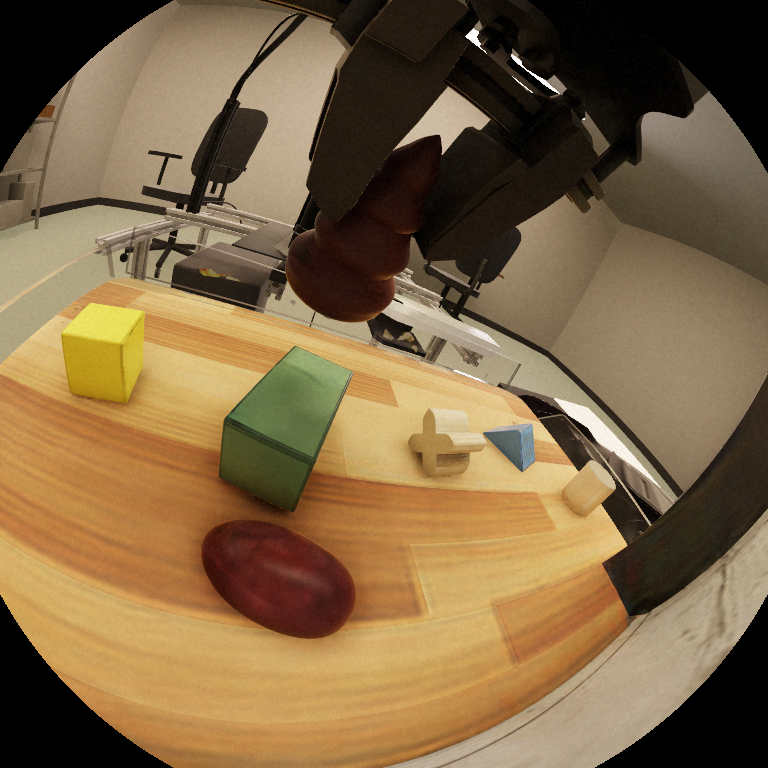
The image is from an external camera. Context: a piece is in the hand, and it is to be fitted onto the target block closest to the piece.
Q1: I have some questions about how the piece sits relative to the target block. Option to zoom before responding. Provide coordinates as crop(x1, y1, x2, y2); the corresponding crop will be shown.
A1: crop(60, 10, 530, 480)
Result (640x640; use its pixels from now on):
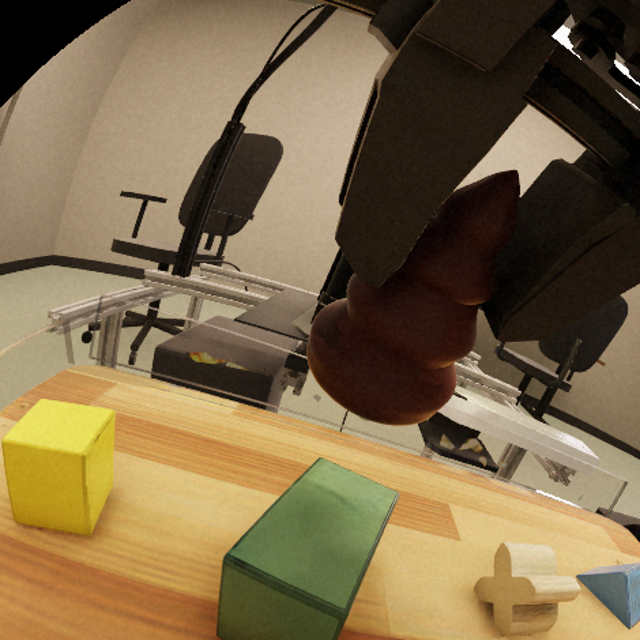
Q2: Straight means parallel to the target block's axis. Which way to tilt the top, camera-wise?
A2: Away from the camera.
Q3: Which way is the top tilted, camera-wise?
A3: Toward the camera.
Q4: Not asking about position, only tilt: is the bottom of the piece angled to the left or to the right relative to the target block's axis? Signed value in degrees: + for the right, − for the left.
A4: -8
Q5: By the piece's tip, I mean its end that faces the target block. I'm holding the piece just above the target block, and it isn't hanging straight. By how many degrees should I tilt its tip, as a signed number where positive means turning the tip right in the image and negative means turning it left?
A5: 8°
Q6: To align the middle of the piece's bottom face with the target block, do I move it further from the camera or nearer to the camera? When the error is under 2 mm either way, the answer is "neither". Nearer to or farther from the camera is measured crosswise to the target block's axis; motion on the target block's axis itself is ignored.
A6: neither
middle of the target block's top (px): x=329, y=516
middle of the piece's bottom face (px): x=371, y=377
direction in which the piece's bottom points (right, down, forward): [-0.52, 0.48, 0.71]
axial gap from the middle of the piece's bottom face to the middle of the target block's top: 0.0388 m
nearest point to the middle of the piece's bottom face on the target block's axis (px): x=380, y=380
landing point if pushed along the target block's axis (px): x=321, y=515
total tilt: 24°
